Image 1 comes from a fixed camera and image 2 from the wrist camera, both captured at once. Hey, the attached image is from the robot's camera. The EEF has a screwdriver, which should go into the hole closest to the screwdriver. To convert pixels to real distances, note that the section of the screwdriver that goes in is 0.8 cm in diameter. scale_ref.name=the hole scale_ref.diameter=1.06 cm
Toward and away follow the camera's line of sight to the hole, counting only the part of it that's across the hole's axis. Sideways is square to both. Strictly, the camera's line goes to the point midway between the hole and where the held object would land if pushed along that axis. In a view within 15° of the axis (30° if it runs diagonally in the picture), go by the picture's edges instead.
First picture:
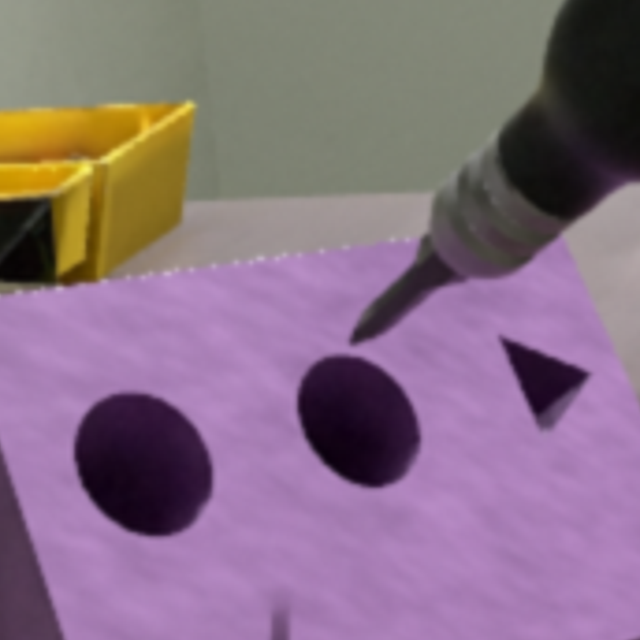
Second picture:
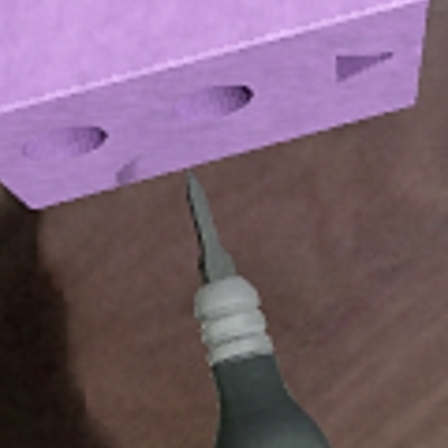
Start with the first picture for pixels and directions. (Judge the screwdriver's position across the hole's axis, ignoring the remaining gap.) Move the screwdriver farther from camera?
Yes

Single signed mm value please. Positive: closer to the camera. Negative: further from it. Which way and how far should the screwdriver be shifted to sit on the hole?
-3.5

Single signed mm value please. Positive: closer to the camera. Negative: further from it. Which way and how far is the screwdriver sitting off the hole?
3.5

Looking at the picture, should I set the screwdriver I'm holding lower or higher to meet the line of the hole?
lower
